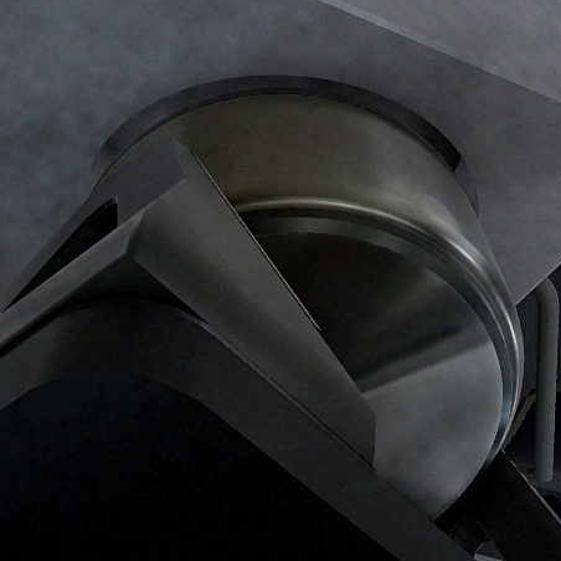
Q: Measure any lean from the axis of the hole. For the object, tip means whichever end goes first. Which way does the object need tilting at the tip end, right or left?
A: Right

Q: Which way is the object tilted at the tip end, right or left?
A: Left

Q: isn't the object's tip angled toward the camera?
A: no

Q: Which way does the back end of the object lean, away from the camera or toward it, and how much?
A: Toward the camera, 21 degrees.

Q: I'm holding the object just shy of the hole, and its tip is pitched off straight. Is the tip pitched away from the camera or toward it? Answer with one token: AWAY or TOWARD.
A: AWAY

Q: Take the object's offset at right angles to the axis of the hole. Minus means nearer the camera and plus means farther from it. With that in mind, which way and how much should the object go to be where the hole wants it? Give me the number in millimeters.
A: +1.2 mm

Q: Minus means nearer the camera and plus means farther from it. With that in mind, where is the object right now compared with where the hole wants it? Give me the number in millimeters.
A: -1.2 mm

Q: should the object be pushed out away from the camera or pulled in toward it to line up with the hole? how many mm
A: pushed out away from the camera, 1.2 mm
